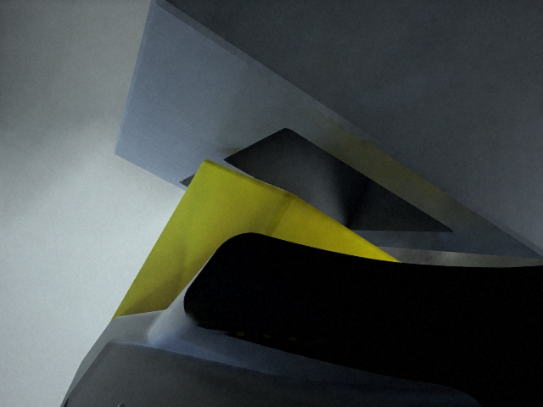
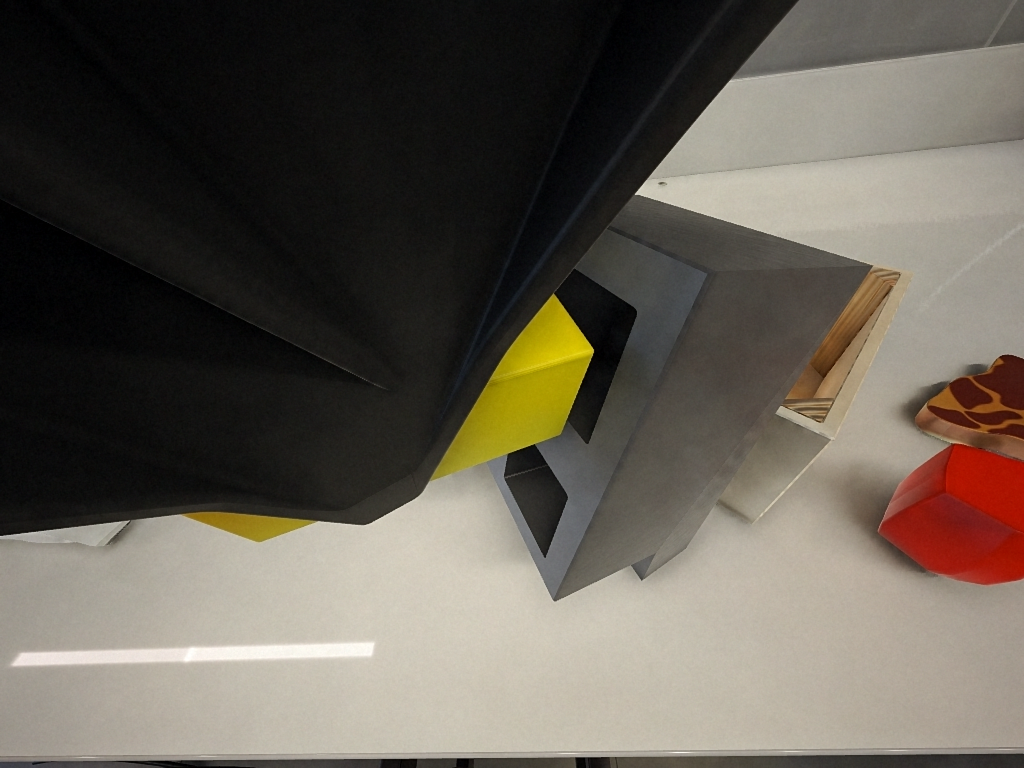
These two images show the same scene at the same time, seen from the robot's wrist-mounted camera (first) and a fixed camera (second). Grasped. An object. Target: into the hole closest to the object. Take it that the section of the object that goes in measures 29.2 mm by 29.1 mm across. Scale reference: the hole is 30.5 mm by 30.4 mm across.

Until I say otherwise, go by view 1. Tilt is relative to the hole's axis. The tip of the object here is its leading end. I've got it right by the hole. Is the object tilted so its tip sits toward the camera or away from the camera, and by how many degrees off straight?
Tip toward the camera, 9°
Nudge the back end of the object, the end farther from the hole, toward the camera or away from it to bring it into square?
Toward the camera
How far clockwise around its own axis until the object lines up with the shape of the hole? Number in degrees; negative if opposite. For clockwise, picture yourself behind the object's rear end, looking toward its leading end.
-15
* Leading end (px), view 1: (305, 211)
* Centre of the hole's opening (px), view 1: (324, 191)
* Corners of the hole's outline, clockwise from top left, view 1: (222, 159), (286, 126), (456, 232), (347, 230)
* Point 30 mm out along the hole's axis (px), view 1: (250, 362)
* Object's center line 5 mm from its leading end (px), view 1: (291, 237)
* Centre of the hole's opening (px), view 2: (565, 345)
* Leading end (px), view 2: (542, 345)
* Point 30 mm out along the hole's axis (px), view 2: (422, 363)
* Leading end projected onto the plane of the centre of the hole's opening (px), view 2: (561, 343)
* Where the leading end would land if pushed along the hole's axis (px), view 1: (316, 187)
